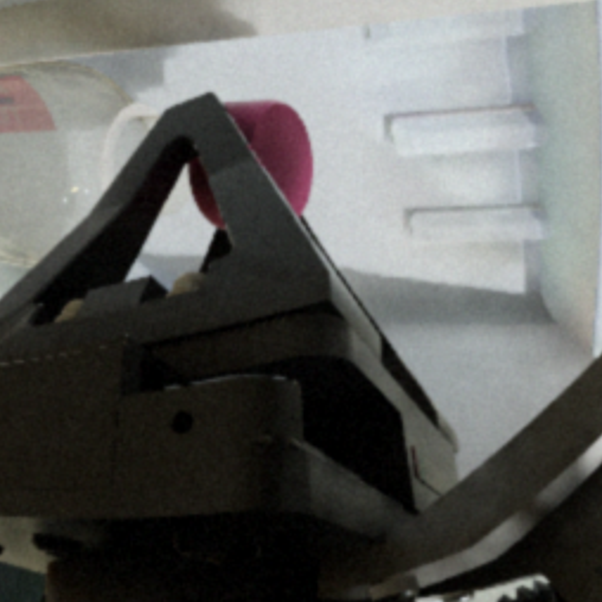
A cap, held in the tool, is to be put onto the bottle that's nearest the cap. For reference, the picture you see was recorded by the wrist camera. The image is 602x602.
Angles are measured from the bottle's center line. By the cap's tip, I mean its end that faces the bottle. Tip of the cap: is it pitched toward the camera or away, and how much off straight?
Away, 6°

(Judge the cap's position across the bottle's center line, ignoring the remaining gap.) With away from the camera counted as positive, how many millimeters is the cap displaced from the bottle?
2 mm

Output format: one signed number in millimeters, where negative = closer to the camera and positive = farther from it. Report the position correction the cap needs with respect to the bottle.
-2

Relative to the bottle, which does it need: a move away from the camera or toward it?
toward
